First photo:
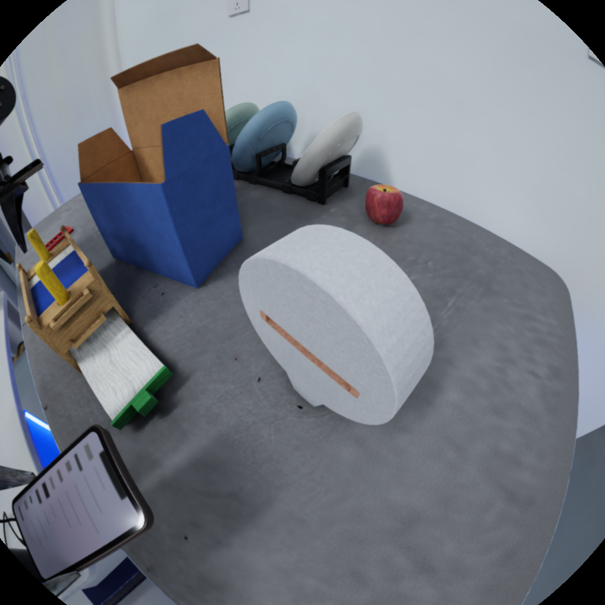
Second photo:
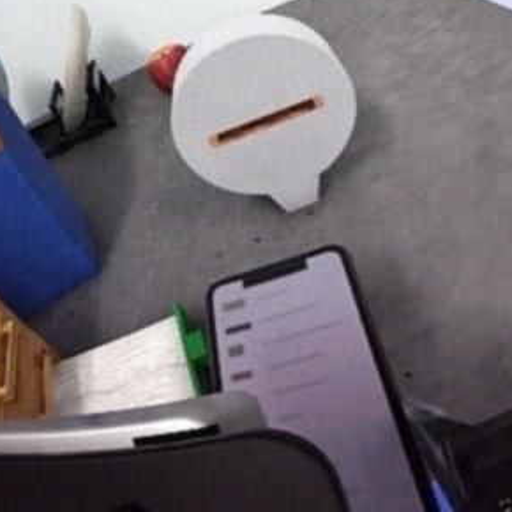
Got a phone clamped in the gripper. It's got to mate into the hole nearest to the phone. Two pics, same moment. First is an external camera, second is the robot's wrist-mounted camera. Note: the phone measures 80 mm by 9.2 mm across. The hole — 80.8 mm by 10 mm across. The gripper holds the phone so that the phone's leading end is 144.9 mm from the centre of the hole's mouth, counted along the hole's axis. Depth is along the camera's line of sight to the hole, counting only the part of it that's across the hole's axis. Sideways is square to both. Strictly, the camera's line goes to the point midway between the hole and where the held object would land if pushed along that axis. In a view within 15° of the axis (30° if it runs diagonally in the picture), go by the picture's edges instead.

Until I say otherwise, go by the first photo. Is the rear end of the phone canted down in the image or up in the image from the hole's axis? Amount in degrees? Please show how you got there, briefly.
Leading end at (124, 468)
50 mm back along its center line: (83, 501)
If it were straight, that would be at (80, 502)
The difference has a component of 0.7 px down in the image
At about 1.52 px/mm, that's 0.7 / 1.52 = 0.5 mm
Its rear end leans asin(0.5 / 50) = 1° that way, so its leading end points up in the image
So: Down, 1 deg
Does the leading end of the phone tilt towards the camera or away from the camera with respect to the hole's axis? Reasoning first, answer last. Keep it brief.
Leading end at (124, 468)
50 mm back along its center line: (83, 501)
If it were straight, that would be at (80, 502)
The difference has a component of 3.5 px away from the camera
At about 0.74 px/mm, that's 3.5 / 0.74 = 4.7 mm
Its rear end leans asin(4.7 / 50) = 5° that way, so its leading end points towards the camera
So: Towards
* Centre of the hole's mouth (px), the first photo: (305, 351)
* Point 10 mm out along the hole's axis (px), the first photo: (294, 361)
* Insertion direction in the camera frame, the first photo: [0.70, -0.55, 0.46]
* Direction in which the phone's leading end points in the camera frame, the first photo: [0.71, -0.59, 0.38]
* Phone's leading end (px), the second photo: (274, 265)
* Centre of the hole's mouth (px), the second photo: (265, 121)
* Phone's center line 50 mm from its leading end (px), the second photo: (292, 348)
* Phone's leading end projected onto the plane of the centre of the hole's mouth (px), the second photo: (246, 124)
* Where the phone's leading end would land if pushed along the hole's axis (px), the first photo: (289, 335)
